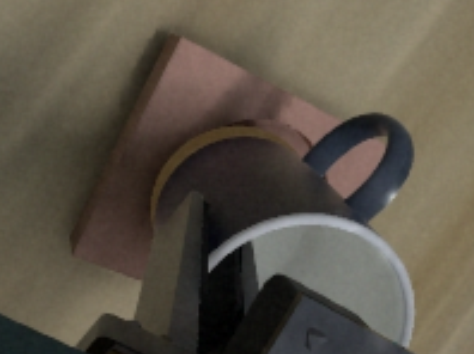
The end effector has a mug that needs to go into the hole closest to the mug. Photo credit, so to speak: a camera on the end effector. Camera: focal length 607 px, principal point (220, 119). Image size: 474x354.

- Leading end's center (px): (233, 205)
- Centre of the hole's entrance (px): (253, 198)
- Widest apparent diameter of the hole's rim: 162 px
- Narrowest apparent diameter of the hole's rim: 145 px
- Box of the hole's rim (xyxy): [174, 119, 327, 274]
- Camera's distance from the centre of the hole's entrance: 29.5 cm
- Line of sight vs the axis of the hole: 27°
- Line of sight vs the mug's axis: 25°
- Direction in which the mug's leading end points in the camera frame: [-0.17, -0.25, 0.95]
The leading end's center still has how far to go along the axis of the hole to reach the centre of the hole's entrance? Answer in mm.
Unclear from this far: probably 2 to 32 mm. A closer look would help.
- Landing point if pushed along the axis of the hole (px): (229, 200)
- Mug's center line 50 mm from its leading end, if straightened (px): (272, 245)
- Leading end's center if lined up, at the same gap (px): (258, 202)
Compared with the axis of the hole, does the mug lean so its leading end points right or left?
Right
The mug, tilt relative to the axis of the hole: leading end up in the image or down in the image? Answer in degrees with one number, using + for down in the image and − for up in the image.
-4
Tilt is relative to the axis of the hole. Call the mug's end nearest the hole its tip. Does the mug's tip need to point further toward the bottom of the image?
Yes
